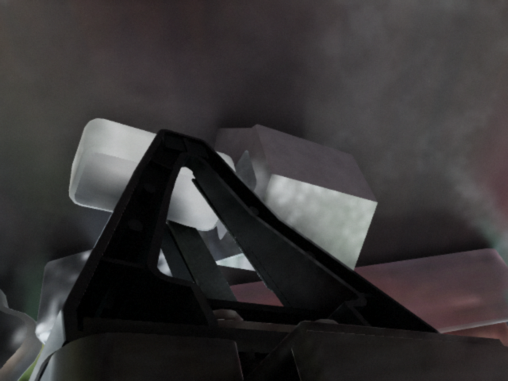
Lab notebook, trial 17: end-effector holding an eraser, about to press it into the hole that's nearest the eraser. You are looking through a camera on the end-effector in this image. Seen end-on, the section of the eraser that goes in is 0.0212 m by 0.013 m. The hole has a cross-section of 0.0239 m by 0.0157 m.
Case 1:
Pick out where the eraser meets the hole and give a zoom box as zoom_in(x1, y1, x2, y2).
zoom_in(10, 60, 280, 330)
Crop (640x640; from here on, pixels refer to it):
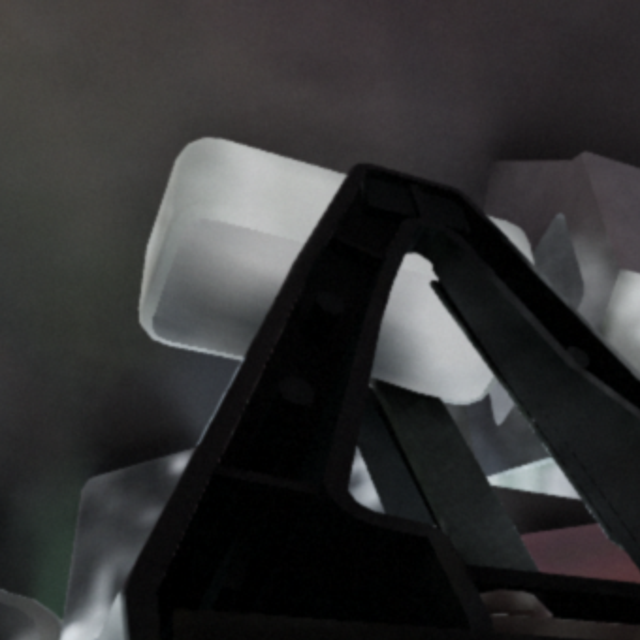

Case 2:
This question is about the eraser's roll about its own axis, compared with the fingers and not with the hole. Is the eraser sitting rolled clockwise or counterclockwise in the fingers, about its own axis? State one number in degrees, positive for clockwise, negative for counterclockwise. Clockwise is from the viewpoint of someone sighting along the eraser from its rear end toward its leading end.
1

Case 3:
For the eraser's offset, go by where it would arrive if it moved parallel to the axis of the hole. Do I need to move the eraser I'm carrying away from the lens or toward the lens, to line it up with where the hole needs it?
I need to move it toward the lens.

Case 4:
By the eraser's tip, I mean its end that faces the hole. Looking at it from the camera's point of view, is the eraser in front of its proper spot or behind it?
behind

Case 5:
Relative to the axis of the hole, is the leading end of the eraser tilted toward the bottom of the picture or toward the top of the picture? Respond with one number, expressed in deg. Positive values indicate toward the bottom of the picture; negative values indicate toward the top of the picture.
0

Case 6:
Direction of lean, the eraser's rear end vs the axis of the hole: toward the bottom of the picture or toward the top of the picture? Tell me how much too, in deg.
0 degrees
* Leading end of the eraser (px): (509, 321)
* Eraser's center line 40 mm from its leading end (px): (180, 241)
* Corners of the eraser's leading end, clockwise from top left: (535, 232), (552, 306), (484, 409), (472, 335)
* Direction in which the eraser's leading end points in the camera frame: [0.87, 0.22, 0.45]
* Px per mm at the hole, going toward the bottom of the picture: 8.2
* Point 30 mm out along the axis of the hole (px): (285, 261)
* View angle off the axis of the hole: 66 degrees

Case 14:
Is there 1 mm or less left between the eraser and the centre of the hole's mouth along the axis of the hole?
Yes
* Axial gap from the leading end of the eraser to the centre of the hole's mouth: 0.06 cm
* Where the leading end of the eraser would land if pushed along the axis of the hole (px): (514, 322)
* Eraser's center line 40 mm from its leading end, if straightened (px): (180, 244)
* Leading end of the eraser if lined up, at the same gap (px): (524, 318)
